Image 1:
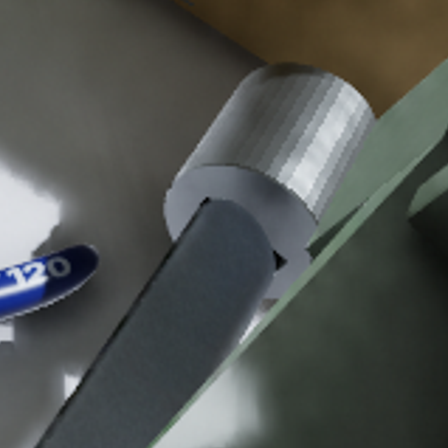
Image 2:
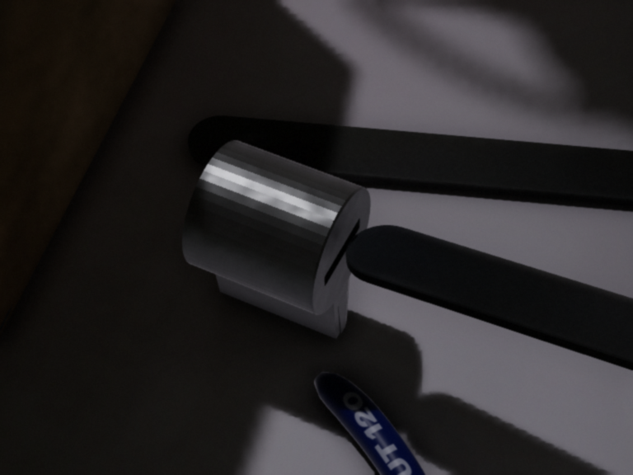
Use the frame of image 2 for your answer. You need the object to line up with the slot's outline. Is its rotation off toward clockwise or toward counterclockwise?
It's off toward clockwise.

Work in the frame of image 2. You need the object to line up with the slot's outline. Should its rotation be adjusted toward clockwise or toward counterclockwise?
It should be adjusted toward counterclockwise.

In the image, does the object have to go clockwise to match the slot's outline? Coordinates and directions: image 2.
No.

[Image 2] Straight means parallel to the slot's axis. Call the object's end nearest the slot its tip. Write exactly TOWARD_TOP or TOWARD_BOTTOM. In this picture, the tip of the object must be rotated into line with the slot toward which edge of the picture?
TOWARD_TOP

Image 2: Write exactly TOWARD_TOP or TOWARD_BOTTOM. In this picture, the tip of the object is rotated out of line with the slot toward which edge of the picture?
TOWARD_BOTTOM

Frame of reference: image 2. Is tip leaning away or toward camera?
away

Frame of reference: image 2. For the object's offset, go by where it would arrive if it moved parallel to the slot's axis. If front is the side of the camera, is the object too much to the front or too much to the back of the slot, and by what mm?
Too much to the front, 8.1 mm.

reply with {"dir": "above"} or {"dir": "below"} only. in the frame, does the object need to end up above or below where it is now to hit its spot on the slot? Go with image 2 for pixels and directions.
{"dir": "below"}
